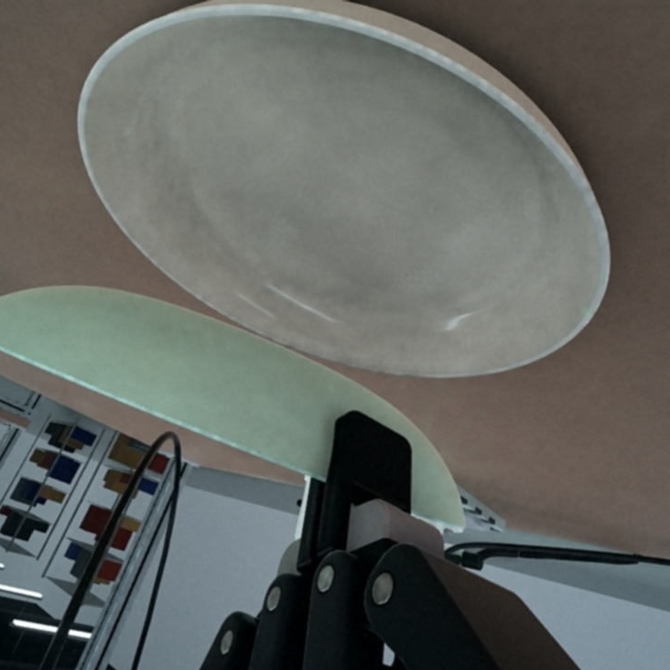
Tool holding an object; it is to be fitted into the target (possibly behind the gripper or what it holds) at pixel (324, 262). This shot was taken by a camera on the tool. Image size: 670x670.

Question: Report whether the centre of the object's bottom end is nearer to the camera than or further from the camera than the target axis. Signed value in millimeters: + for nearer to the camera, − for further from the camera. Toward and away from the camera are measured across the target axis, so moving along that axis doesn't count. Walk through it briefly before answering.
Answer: Leading end at (253, 358), target at (324, 262)
Gap along the axis ≈ 38.4 mm
Pushed straight in, it lands at (285, 282)
Its miss has a component of 33.9 px further from the camera
Scale that way ≈ 1.18 px/mm
Offset = 33.9 / 1.18 = 28.7 mm
=> -28.7

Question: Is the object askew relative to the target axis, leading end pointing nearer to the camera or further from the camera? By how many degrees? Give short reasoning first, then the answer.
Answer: If it were straight, the object would be seen about 71° from end-on
It's seen about 84° from end-on
Its rear end leans 84 - 71 = 13° further from the camera, so its leading end points nearer to the camera
=> nearer, 13 degrees

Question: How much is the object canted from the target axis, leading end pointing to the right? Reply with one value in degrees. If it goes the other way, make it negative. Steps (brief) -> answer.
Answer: Leading end at (253, 358)
30 mm back along its center line: (224, 426)
If it were straight, that would be at (225, 425)
The difference has a component of 0.8 px to the left
At about 2.51 px/mm, that's 0.8 / 2.51 = 0.3 mm
Its rear end leans asin(0.3 / 30) = 1° that way, so its leading end points to the right
=> 1

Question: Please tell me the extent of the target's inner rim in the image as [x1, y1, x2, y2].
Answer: [83, 16, 600, 375]

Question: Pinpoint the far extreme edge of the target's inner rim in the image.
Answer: (285, 344)

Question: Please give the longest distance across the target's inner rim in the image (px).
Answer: 544 px

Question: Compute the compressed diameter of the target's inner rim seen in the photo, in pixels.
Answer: 315 px

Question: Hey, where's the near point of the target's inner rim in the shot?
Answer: (419, 56)

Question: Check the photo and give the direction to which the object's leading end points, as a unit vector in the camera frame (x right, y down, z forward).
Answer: [0.37, -0.91, 0.17]
